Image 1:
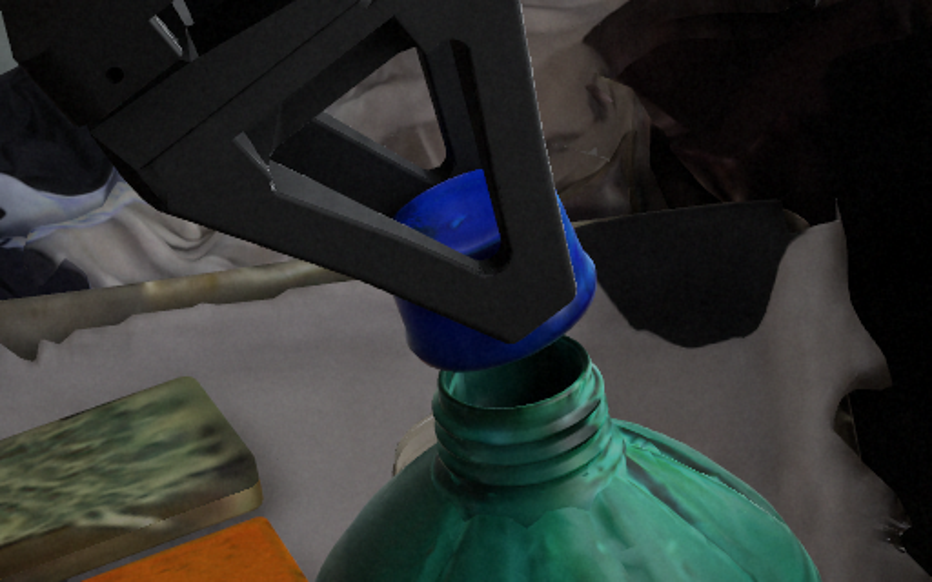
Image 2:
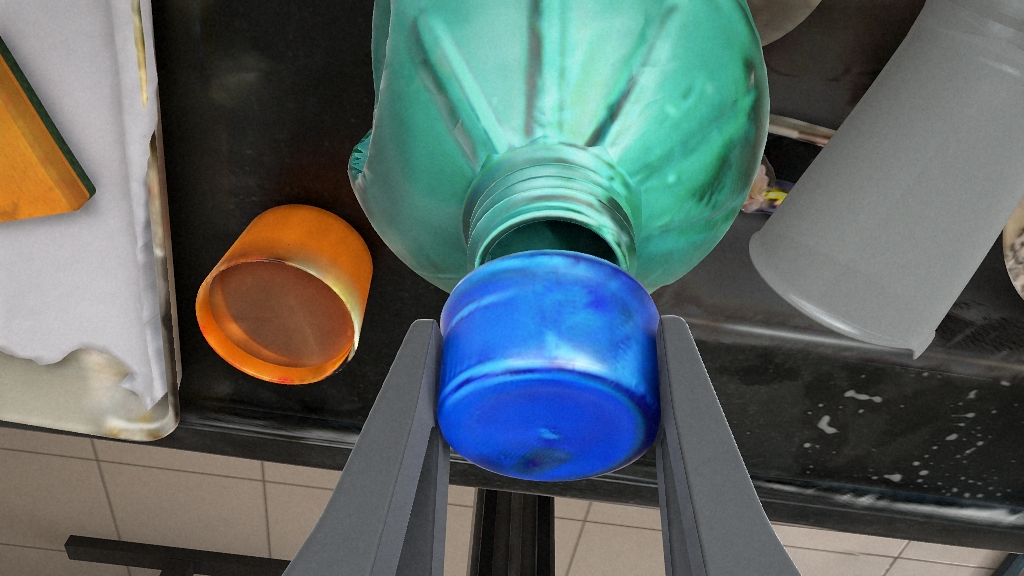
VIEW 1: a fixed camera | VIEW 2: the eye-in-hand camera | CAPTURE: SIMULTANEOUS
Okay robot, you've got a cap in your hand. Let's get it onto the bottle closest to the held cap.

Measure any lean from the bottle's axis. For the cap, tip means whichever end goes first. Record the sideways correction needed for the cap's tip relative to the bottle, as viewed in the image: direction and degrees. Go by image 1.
Left, 12°
